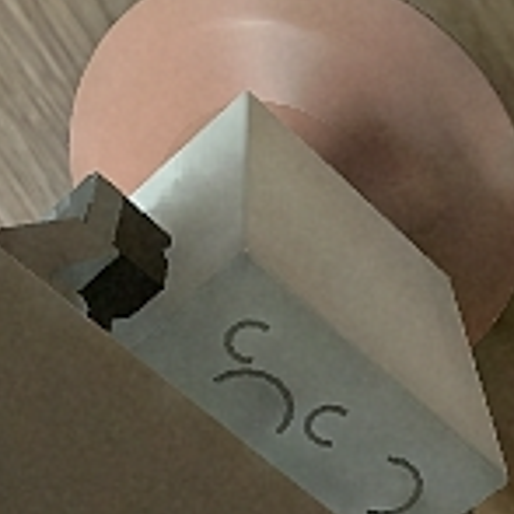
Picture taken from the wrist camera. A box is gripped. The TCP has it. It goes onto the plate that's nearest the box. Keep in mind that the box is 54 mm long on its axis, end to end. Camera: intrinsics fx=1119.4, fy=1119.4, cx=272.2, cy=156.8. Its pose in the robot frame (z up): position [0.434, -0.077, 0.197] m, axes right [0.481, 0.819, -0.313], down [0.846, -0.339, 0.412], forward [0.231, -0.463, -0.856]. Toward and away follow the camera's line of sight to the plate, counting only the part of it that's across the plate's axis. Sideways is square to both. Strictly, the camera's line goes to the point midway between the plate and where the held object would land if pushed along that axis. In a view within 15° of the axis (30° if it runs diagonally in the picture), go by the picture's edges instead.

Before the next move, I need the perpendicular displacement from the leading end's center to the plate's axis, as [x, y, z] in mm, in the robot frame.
[-1.1, -2.7, 0.0]
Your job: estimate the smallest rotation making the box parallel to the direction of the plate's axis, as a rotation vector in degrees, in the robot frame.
[17, -10, 0]
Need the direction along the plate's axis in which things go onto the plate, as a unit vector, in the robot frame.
[0.00, 0.00, -1.00]
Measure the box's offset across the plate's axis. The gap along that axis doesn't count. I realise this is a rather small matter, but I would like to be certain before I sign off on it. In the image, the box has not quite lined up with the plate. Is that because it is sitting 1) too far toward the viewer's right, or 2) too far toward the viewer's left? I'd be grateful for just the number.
1
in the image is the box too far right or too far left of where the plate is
too far right
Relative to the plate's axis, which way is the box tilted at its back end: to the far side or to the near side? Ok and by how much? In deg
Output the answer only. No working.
10 deg to the near side
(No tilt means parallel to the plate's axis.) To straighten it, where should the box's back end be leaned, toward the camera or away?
It should be leaned away from the camera.
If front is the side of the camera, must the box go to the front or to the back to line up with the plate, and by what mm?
To the back, 1.7 mm.
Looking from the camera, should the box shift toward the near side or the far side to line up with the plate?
Far side
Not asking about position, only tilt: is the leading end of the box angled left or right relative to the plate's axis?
Left
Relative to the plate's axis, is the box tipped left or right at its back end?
Right
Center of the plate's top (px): (271, 217)
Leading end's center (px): (246, 276)
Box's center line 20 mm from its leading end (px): (245, 341)
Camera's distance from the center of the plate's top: 22.3 cm
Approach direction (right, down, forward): [0.31, -0.41, 0.86]
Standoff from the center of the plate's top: 23.0 mm
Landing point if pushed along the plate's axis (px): (285, 218)
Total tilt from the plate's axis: 19 deg
